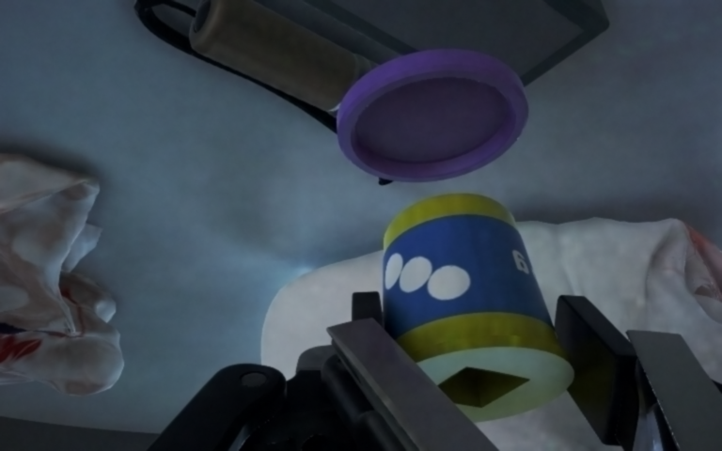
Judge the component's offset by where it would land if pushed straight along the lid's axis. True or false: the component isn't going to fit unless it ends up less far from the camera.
True
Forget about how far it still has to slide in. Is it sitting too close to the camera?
No
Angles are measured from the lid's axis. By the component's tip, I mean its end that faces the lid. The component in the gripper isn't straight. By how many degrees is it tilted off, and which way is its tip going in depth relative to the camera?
9°, tip away from the camera
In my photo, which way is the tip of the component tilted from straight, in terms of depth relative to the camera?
Away from the camera
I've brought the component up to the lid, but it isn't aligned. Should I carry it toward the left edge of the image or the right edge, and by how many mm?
The left edge, 0.7 mm
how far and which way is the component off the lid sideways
0.7 mm right
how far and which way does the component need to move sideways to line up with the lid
0.7 mm left
